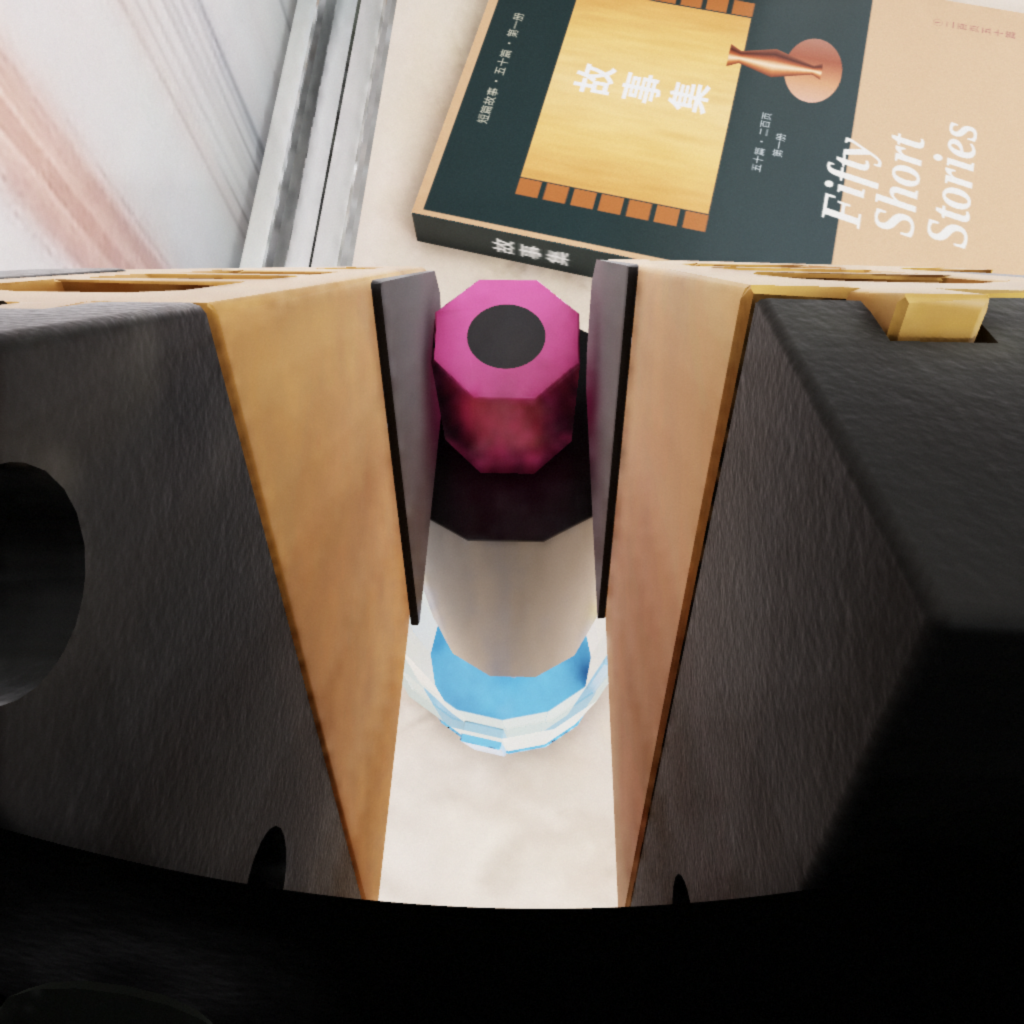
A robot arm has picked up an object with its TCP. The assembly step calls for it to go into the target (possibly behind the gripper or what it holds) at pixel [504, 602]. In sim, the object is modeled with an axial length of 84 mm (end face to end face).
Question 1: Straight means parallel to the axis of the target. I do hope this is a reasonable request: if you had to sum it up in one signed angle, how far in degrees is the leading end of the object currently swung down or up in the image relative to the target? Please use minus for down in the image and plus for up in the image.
-6°

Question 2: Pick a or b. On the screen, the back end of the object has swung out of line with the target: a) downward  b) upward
b

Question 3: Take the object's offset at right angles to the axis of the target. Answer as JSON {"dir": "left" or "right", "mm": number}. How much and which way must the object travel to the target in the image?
{"dir": "left", "mm": 2.0}

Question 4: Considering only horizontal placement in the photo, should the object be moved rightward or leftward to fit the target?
It should be moved leftward.
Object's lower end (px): (514, 596)
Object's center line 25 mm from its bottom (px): (513, 550)
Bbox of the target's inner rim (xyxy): [391, 497, 616, 718]
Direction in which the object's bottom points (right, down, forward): [0.01, 0.41, 0.91]
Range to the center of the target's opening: 16.1 cm

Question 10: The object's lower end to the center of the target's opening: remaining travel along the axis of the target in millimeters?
Unclear from nearly end-on: about 1 to 18 mm. A look from the side would help.
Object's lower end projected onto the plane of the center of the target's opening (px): (514, 600)
